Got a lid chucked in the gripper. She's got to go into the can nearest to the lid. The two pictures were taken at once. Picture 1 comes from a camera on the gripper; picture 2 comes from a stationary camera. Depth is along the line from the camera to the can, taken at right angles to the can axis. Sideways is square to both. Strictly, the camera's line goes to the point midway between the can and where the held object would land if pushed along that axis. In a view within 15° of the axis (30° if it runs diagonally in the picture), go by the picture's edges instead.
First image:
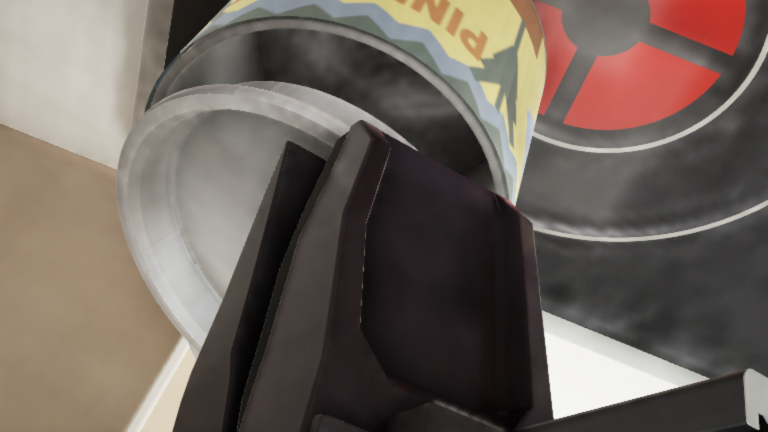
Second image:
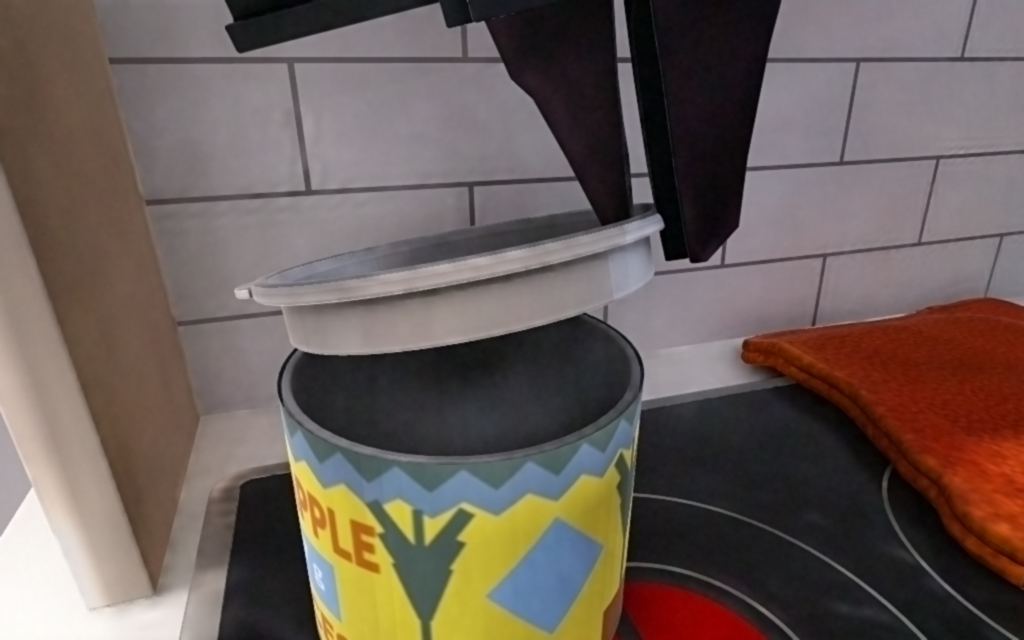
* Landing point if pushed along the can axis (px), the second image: (475, 369)
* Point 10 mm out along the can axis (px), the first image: (298, 232)
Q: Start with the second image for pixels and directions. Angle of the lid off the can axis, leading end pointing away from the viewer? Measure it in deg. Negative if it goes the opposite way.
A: -12
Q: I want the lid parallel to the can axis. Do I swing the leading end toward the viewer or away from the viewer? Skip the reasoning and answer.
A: Away
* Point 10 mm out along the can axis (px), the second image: (462, 305)
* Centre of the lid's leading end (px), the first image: (324, 251)
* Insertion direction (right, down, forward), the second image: [0.00, 0.92, 0.39]
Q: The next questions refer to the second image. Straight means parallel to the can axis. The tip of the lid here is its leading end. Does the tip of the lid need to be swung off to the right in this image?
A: No.
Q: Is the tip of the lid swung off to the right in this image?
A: Yes.
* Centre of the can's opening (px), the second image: (464, 357)
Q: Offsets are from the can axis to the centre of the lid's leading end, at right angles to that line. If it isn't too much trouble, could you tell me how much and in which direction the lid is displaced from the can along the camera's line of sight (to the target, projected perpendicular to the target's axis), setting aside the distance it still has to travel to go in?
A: 4.7 mm toward the camera
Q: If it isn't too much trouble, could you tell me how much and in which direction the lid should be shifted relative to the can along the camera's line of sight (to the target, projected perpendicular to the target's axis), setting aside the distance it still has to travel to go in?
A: 4.7 mm away from the camera
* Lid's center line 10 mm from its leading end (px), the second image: (462, 239)
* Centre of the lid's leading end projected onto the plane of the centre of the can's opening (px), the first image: (348, 203)
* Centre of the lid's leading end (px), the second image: (474, 299)
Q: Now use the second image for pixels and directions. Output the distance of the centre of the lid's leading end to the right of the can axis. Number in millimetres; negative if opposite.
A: 1.9
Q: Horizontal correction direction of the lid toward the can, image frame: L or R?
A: L
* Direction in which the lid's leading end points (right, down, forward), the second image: [0.18, 0.96, 0.21]
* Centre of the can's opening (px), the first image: (318, 196)
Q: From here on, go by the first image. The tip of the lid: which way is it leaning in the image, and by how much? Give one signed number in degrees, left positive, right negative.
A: -13°
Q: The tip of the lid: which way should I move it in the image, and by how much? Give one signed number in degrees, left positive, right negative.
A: 13°
